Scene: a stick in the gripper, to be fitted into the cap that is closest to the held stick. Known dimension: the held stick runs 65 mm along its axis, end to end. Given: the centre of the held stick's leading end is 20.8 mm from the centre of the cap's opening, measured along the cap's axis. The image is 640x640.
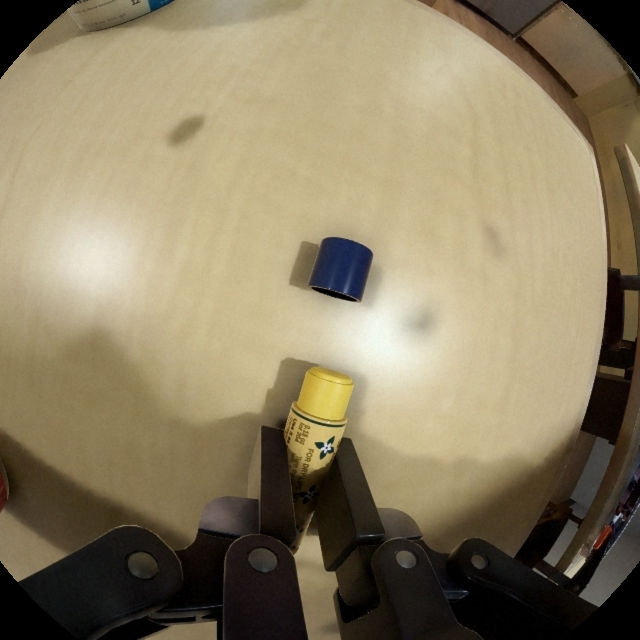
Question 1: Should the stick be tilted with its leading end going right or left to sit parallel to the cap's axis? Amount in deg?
0°

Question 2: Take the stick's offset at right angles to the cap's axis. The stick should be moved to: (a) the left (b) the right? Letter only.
a

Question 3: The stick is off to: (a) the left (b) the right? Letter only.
b

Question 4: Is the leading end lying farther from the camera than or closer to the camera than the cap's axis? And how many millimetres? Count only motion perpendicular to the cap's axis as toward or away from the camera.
Can't tell exactly from this view: probably between 4 mm closer and 6 mm farther. A closer look or another angle would help.
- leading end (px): [332, 372]
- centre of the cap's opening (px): [334, 294]
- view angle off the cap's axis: 83°
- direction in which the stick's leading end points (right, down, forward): [0.28, -0.96, 0.03]
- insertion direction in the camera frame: [0.28, -0.96, 0.02]
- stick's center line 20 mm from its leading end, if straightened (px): [311, 437]
